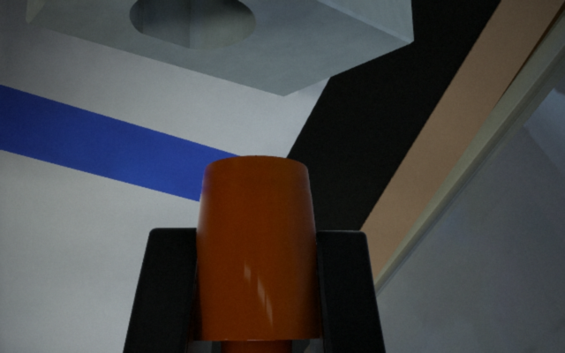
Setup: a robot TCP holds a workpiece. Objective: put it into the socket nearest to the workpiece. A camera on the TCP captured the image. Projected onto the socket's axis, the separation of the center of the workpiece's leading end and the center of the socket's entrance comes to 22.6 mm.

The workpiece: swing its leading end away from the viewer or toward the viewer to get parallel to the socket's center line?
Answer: Toward
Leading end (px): [256, 170]
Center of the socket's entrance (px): [193, 22]
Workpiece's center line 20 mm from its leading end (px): [256, 314]
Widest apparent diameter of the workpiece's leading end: 106 px
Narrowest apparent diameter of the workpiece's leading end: 29 px
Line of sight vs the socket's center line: 62°
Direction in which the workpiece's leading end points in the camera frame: [-0.02, -0.96, 0.27]
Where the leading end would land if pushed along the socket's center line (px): [255, 25]
